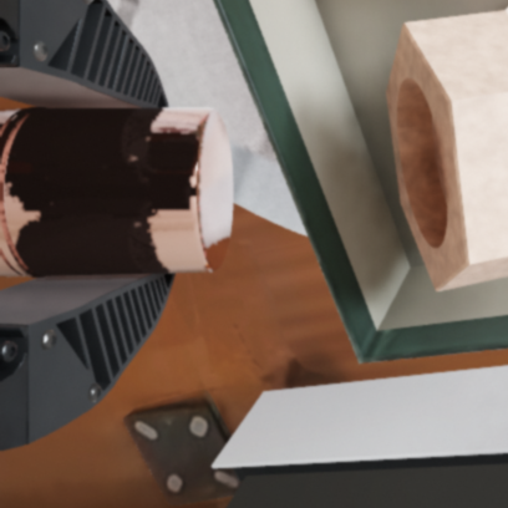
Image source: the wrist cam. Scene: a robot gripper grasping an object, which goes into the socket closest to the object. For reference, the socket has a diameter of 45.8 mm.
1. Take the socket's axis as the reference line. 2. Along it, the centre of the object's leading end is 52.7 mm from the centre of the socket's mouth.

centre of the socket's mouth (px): (419, 163)
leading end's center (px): (218, 189)
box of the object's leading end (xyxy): [198, 108, 234, 271]
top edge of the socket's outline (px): (405, 78)
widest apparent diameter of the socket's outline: 172 px
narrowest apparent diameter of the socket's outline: 42 px
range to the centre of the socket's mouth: 16.4 cm
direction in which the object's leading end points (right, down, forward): [1.00, -0.01, 0.07]
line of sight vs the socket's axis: 76°
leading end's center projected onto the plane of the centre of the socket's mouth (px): (411, 156)
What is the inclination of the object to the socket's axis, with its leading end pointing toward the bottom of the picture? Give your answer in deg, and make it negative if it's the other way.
+9
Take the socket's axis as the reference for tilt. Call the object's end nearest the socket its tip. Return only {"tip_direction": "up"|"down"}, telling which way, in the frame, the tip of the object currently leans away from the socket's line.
{"tip_direction": "down"}
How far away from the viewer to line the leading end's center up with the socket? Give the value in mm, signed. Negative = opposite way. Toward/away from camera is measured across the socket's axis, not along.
-7.9
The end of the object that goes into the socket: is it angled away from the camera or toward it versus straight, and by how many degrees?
Toward the camera, 8°
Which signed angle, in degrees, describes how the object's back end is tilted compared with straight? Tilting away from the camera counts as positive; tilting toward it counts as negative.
+8°
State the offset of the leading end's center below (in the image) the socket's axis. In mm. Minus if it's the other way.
-2.2
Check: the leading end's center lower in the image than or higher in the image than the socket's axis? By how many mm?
higher, 2.2 mm
